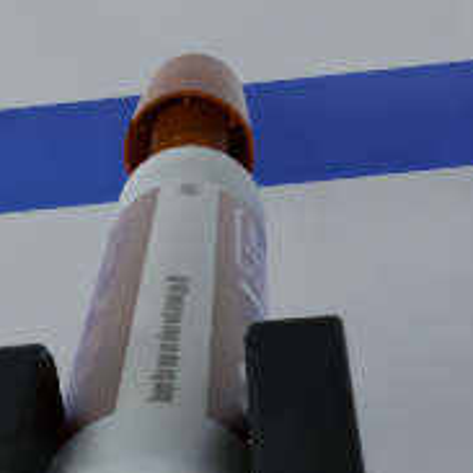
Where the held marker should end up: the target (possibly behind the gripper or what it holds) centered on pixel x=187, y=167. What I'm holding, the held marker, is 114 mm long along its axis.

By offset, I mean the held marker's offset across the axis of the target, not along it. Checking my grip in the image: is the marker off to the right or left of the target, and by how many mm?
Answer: Right, 1.2 mm
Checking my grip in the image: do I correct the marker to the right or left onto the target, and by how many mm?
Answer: Left, 1.2 mm
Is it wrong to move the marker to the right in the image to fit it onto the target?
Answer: Yes
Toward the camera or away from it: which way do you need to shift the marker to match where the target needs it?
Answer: Away
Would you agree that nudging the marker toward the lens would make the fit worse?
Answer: Yes
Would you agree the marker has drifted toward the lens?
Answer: Yes
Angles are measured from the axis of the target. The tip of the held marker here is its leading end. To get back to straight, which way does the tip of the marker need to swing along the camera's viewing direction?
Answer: Toward the camera
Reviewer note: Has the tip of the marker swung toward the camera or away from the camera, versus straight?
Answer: The tip has swung 8° away from the camera.
